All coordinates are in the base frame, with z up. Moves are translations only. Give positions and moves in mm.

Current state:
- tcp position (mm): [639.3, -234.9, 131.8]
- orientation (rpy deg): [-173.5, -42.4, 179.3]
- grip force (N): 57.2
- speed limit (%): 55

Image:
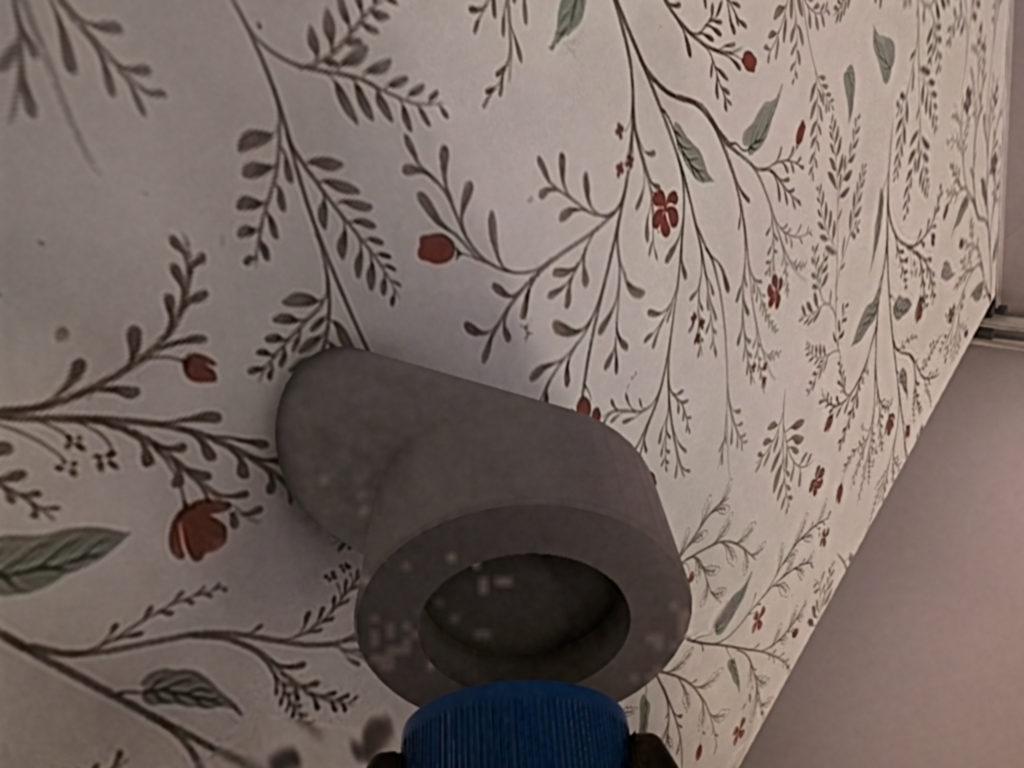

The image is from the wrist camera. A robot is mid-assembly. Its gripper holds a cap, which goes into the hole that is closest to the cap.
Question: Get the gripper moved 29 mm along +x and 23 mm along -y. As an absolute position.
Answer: [668.3, -257.9, 131.8]
